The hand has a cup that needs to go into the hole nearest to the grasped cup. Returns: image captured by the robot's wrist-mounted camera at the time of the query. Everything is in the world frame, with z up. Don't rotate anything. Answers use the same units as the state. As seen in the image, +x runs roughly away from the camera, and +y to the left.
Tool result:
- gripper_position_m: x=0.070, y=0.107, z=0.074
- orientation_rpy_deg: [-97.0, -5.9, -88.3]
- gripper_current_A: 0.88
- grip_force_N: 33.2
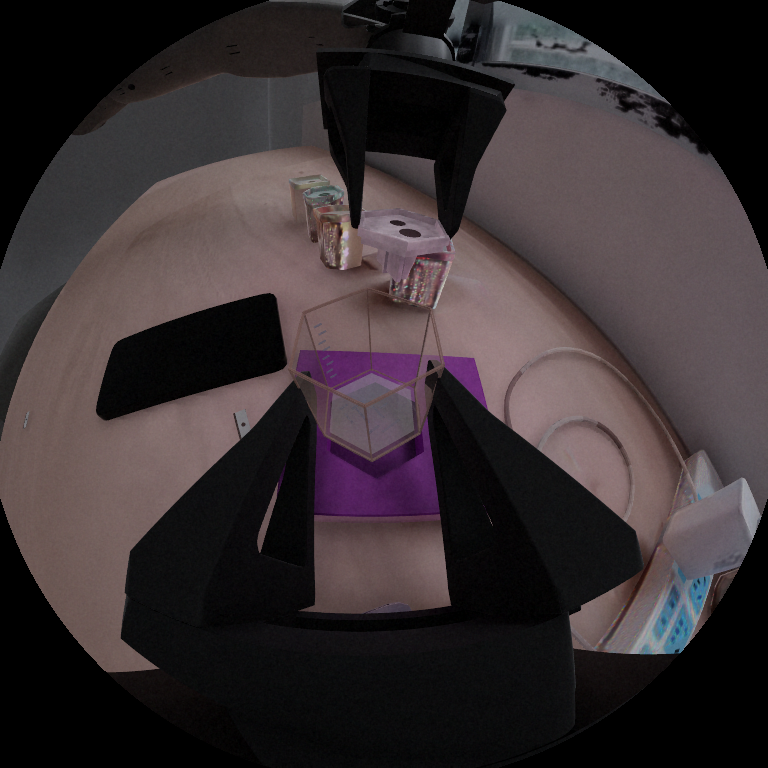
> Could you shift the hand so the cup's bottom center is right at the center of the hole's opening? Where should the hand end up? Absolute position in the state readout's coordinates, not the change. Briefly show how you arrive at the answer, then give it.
Now at x=0.070, y=0.107, z=0.074
Move by x=-0.004, y=-0.002, z=-0.006
x: 0.070 - 0.004 = 0.066
y: 0.107 - 0.002 = 0.105
z: 0.074 - 0.006 = 0.068
Answer: x=0.066, y=0.105, z=0.068

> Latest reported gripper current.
0.88 A
